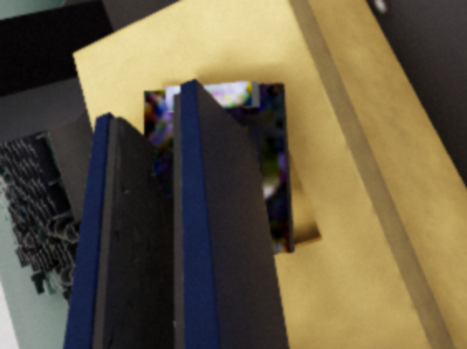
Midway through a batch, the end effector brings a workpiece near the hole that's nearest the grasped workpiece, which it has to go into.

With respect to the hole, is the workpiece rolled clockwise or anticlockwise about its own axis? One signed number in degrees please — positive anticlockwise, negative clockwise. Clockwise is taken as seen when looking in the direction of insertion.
-18

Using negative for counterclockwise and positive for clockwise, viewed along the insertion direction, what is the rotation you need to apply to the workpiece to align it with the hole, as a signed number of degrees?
-18°
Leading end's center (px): (215,164)
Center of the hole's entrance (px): (223,181)
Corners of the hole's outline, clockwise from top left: (139,132), (263,81), (322,239), (183,283)
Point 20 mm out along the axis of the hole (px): (187,188)
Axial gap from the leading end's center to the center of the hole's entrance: 4.1 mm
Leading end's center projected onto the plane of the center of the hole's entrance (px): (222,164)
